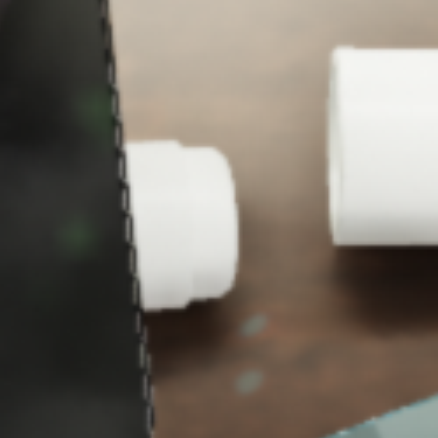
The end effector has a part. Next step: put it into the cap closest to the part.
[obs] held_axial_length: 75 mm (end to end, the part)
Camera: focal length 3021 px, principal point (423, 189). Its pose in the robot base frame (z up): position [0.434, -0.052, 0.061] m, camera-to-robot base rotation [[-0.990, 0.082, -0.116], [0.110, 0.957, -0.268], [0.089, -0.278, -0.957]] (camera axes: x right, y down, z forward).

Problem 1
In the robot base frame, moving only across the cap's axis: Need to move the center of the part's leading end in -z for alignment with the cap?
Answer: No
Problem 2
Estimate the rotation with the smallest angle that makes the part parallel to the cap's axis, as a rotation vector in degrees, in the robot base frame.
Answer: [1, 8, -5]
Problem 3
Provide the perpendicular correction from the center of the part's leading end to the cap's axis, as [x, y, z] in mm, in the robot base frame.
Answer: [-0.5, -6.7, 3.2]
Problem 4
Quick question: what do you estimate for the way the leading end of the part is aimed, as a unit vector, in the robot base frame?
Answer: [-0.99, -0.01, -0.14]
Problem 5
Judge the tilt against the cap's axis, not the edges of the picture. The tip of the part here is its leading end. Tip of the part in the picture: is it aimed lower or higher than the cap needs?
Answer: higher
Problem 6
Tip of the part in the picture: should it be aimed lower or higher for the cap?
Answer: lower
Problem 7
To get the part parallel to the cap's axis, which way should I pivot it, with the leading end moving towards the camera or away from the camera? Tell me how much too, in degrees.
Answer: 9.6° towards
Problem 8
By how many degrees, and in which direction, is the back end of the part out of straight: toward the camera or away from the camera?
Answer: 9.6°, toward the camera
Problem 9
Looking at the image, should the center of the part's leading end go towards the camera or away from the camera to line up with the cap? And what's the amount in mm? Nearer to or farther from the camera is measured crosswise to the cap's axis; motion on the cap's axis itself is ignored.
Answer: Unclear from this view: probably between 19.0 mm towards and 5.0 mm away. A closer look or another angle would help.
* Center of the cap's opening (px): (333, 147)
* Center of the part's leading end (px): (223, 221)
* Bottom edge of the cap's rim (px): (334, 232)
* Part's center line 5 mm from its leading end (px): (173, 224)
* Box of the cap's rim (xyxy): [328, 61, 339, 232]
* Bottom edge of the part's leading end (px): (227, 297)
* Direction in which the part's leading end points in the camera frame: [0.97, -0.05, 0.25]
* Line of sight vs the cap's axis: 86.6°
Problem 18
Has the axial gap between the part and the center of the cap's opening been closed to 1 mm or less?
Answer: No
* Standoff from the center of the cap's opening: 10.9 mm
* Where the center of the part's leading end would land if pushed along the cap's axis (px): (333, 221)
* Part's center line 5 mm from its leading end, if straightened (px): (173, 222)
